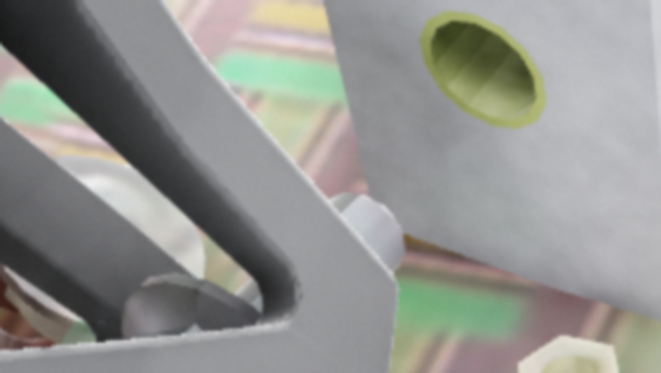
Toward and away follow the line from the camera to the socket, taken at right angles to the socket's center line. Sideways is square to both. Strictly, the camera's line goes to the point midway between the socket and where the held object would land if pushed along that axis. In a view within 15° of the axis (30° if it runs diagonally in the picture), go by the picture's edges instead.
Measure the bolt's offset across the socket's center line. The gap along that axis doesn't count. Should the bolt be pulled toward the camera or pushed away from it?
pulled

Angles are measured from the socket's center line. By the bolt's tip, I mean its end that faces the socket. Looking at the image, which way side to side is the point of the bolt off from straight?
Right

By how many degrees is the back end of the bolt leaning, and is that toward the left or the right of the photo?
4°, toward the left.

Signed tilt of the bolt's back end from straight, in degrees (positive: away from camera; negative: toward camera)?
-6°

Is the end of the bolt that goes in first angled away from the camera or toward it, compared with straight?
away
